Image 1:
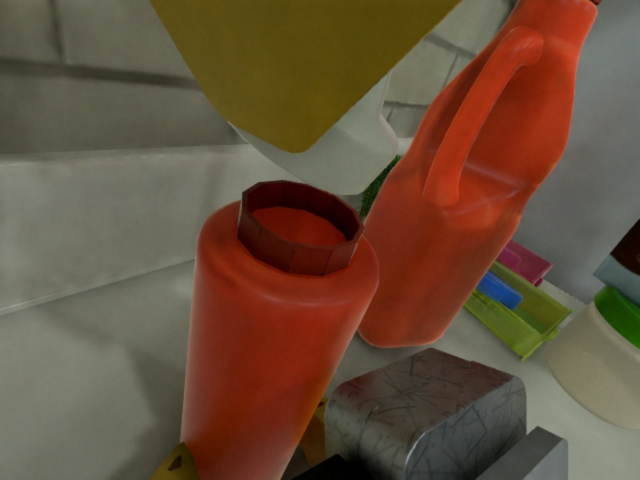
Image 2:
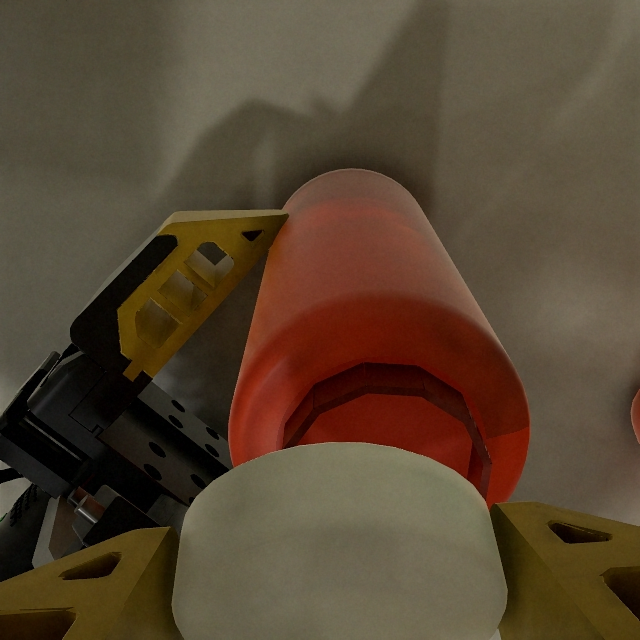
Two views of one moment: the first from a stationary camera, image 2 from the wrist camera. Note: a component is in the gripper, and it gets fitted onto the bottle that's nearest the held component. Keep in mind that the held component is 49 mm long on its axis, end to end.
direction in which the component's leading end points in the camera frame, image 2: [-0.02, -0.66, 0.75]
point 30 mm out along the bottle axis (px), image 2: (401, 612)
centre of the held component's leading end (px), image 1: (293, 131)
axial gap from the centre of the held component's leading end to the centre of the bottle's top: 21.8 mm
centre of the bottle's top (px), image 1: (304, 210)

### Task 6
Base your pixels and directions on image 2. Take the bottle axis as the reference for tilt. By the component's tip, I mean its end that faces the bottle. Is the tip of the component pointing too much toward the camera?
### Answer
Yes

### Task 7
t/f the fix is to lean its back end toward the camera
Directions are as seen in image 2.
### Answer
true
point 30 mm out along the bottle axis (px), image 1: (336, 96)
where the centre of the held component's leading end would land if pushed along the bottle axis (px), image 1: (274, 214)

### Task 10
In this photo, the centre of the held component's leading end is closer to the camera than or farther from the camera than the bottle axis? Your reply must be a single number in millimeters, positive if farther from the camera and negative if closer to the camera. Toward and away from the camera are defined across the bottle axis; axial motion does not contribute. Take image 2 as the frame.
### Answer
-6.2

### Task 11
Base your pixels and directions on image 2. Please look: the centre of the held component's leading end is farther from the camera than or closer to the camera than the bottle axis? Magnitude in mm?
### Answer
6.2 mm closer
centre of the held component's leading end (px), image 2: (336, 534)

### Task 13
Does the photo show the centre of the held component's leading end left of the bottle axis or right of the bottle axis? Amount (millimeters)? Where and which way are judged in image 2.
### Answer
7.6 mm left
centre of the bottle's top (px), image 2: (384, 480)
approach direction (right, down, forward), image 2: [0.01, -0.35, 0.94]
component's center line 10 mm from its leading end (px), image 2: (339, 606)
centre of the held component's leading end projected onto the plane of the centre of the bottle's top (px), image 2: (334, 450)
